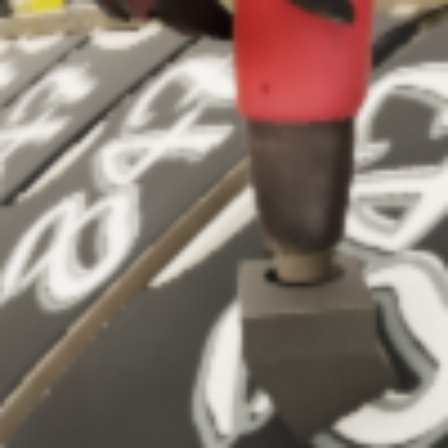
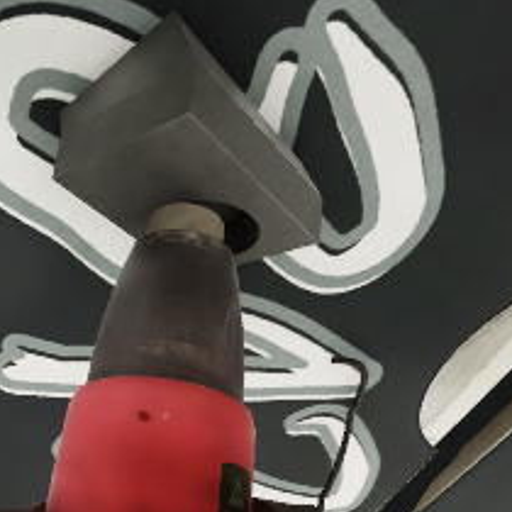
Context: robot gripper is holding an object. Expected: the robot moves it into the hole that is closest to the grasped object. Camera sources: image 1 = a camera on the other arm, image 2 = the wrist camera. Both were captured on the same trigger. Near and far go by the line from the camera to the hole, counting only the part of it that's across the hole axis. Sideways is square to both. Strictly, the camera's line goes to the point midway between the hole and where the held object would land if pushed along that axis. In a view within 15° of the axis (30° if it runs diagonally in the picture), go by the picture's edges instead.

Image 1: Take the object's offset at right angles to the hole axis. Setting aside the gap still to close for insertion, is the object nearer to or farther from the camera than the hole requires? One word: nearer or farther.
nearer
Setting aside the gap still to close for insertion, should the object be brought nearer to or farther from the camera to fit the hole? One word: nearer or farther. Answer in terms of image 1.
farther
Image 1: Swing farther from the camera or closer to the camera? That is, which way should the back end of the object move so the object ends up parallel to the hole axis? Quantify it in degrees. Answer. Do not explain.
Farther, 1°
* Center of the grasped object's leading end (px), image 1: (305, 273)
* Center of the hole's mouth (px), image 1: (304, 273)
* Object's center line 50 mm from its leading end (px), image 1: (301, 174)
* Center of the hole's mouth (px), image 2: (205, 231)
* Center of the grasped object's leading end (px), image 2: (186, 224)
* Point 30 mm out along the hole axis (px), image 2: (198, 292)
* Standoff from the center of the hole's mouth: 3.9 mm
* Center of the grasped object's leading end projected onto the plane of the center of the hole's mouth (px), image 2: (187, 216)
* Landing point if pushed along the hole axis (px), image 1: (306, 280)
